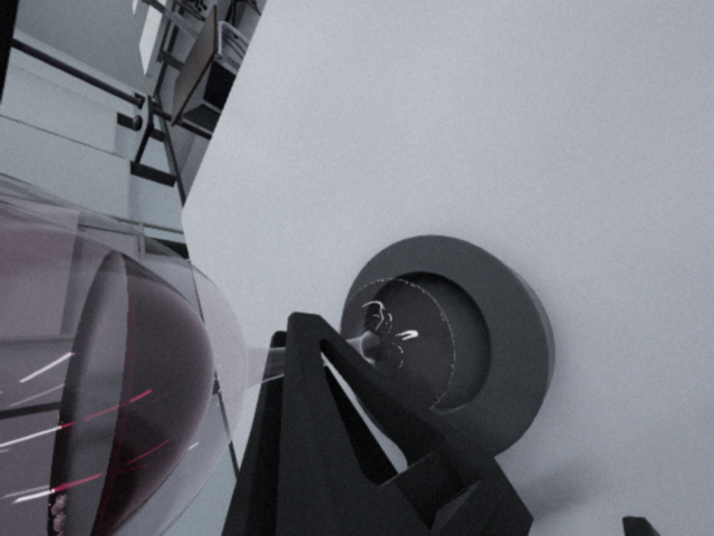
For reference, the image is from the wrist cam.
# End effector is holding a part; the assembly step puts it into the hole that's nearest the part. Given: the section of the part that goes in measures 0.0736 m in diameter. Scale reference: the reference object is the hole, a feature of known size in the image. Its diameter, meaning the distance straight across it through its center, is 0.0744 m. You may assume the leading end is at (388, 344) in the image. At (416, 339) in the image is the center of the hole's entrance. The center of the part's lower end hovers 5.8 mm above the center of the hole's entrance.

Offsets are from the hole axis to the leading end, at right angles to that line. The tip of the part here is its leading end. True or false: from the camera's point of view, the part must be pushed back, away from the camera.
False
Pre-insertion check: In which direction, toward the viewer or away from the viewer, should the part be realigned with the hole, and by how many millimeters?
Toward the viewer, 15 mm
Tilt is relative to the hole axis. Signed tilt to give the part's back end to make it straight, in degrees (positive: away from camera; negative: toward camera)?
+3°
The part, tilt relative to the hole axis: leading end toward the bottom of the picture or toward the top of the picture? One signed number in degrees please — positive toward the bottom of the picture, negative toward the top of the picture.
0
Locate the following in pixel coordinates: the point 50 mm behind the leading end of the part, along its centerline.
(326, 353)
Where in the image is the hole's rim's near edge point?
(488, 328)
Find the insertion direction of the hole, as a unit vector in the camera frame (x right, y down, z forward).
[0.65, 0.14, 0.75]
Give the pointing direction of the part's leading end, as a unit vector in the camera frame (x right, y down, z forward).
[0.60, 0.15, 0.78]
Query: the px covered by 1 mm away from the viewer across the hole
1.6
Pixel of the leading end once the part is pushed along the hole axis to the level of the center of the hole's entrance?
(394, 343)
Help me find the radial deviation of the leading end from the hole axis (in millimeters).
15 mm
